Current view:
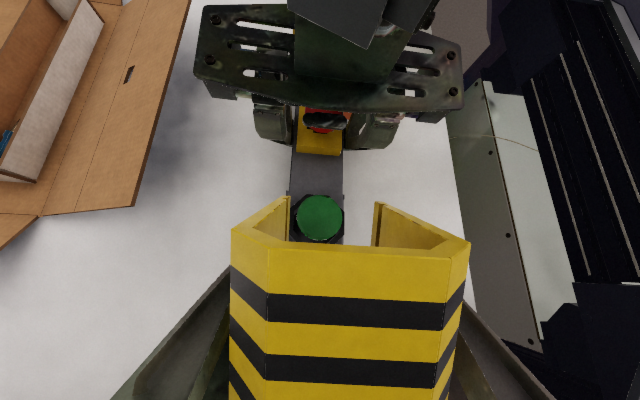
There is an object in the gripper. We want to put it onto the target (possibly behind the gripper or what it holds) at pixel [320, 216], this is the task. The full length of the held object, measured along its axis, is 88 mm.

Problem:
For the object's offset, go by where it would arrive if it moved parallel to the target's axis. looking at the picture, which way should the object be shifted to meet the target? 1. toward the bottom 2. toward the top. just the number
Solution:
2
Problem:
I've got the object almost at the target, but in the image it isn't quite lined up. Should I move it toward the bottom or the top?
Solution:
top
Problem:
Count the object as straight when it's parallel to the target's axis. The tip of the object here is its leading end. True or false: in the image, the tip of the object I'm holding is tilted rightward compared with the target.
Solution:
True
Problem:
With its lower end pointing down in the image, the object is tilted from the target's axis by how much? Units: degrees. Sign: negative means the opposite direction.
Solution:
-23.2
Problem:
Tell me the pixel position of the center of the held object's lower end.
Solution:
(329, 240)
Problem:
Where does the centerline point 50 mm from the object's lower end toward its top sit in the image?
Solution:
(336, 280)
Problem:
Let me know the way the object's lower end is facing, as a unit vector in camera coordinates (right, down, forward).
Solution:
[0.00, -0.13, 0.99]
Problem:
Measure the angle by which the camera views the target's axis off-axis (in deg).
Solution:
13.8 degrees
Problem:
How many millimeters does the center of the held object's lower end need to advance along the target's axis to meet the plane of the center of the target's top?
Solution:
Hard to tell when looking along the axis: about 6 to 22 mm. A look from the side would settle it.
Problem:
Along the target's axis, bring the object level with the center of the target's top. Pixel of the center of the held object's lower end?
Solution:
(325, 242)
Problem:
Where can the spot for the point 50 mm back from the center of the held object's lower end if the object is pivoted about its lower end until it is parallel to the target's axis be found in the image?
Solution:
(351, 226)
